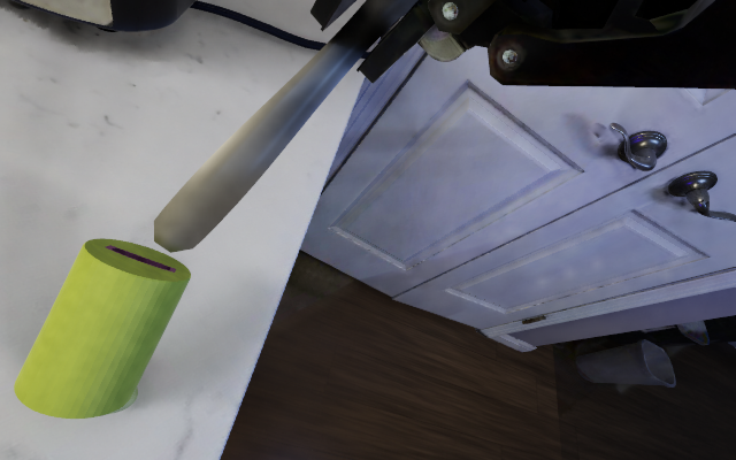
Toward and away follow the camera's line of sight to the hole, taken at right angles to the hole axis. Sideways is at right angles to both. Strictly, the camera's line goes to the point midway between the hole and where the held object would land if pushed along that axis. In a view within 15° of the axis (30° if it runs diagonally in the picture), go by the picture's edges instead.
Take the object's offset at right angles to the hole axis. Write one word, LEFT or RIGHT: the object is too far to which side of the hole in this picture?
RIGHT
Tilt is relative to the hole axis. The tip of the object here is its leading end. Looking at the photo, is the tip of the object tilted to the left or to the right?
To the left.
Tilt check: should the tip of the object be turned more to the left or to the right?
right
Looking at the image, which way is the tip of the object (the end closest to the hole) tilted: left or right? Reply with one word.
left
